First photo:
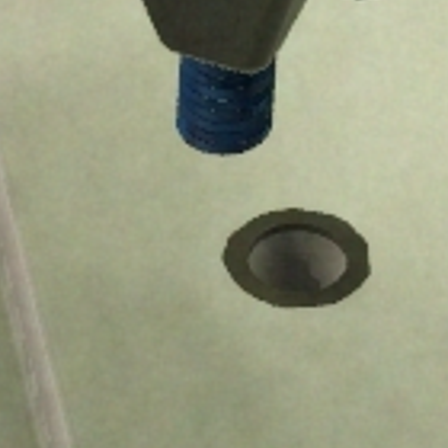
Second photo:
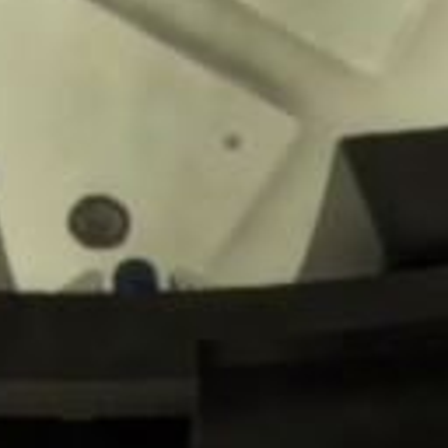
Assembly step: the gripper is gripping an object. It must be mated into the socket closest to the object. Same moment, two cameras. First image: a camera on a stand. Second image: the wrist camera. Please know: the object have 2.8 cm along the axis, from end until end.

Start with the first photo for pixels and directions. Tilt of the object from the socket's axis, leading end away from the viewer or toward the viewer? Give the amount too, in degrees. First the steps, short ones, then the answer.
If it were straight, the object would be seen about 47° from end-on
It's seen about 47° from end-on
Its back end leans 47 - 47 = 0°
Answer: 0°

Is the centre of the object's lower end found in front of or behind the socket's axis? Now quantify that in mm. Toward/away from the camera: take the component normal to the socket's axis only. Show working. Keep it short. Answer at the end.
The first photo: leading end at (224, 126), socket at (297, 257)
The second photo: leading end at (134, 275), socket at (99, 223)
Let g be the gap along the axis, d the offset away from the first photo's camera, and s the offset to the right in the first photo
s ≈ -6.8 mm
In the first photo it looks 11.1 mm out along the axis: 0.72 g + 0.7 d + 0.01 s = 11.1
In the second photo it looks 6.4 mm across the axis (right is positive): -0.7 d - 0.71 s = 6.4
Solving: g = 17.7 mm, d = -2.2 mm
Answer: In front, 2.2 mm

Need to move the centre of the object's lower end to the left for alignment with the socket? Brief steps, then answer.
Leading end at (224, 126), socket at (297, 257)
Gap along the axis ≈ 17.7 mm
Pushed straight in, it lands at (220, 273)
Its miss has a component of 76.9 px to the left
Scale that way ≈ 11.33 px/mm
Offset = 76.9 / 11.33 = 6.8 mm
Answer: No
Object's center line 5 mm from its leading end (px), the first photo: (226, 83)
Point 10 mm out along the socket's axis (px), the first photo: (300, 175)
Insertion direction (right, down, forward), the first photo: [-0.03, 0.72, 0.69]
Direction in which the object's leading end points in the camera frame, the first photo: [-0.05, 0.72, 0.69]
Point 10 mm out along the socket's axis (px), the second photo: (99, 244)
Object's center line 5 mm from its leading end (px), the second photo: (135, 287)
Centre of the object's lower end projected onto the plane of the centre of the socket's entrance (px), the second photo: (131, 236)

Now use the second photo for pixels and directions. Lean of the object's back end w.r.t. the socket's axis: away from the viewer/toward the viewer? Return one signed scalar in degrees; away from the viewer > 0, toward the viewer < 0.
-1
